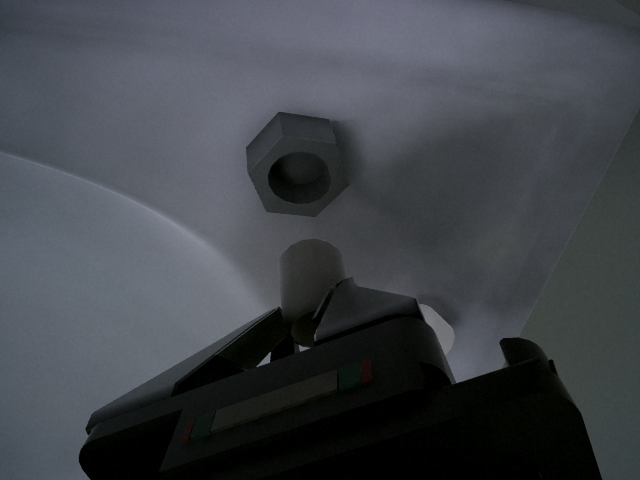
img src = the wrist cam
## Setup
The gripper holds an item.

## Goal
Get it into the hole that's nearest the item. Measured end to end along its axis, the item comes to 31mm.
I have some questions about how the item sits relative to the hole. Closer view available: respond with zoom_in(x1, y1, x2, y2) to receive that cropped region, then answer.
zoom_in(160, 90, 430, 360)
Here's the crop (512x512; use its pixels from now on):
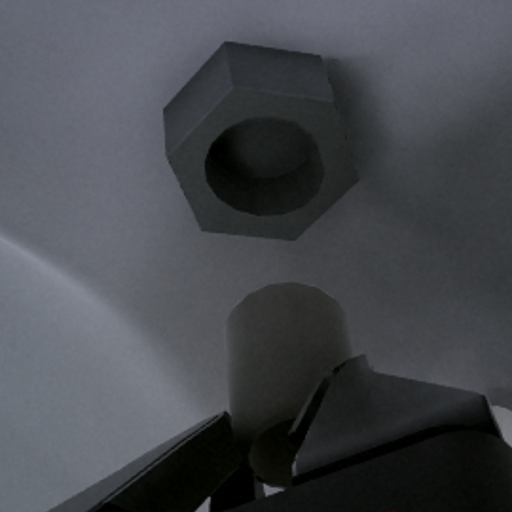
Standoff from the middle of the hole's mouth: 34.6 mm
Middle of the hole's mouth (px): [265, 169]
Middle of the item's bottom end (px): [286, 324]

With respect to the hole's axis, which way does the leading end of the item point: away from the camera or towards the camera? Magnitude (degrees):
1° towards
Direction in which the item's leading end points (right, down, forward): [-0.13, -0.65, 0.74]

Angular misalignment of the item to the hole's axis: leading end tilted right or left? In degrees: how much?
0°
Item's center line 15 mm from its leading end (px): [297, 381]
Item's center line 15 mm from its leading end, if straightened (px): [297, 381]
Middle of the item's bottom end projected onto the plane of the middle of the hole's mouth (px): [267, 216]

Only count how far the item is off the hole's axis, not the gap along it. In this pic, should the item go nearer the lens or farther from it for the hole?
Nearer

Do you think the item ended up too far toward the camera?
No
